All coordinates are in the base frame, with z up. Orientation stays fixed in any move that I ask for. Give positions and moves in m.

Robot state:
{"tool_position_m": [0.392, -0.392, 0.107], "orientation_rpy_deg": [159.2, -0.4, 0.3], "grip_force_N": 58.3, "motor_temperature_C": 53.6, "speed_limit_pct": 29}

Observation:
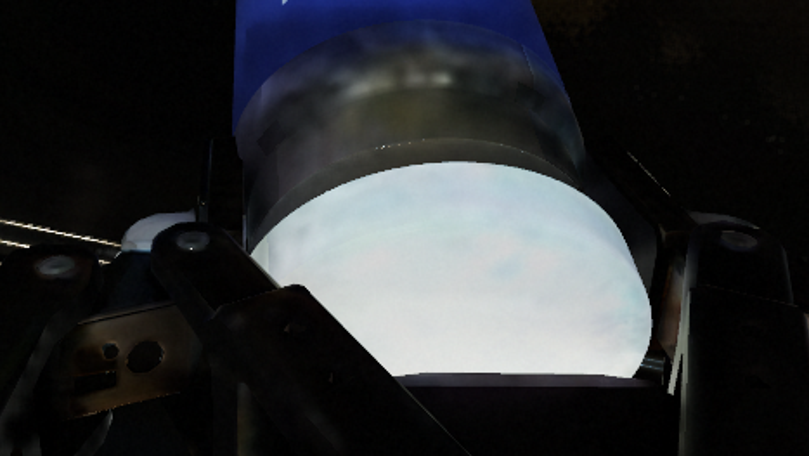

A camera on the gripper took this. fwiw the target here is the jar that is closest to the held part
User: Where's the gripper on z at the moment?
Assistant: 0.107 m

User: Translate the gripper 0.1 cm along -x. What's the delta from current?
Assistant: [-0.001, 0.000, 0.000]

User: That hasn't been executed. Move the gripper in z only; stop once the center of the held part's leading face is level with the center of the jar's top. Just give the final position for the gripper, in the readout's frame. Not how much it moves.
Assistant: [0.392, -0.392, 0.102]
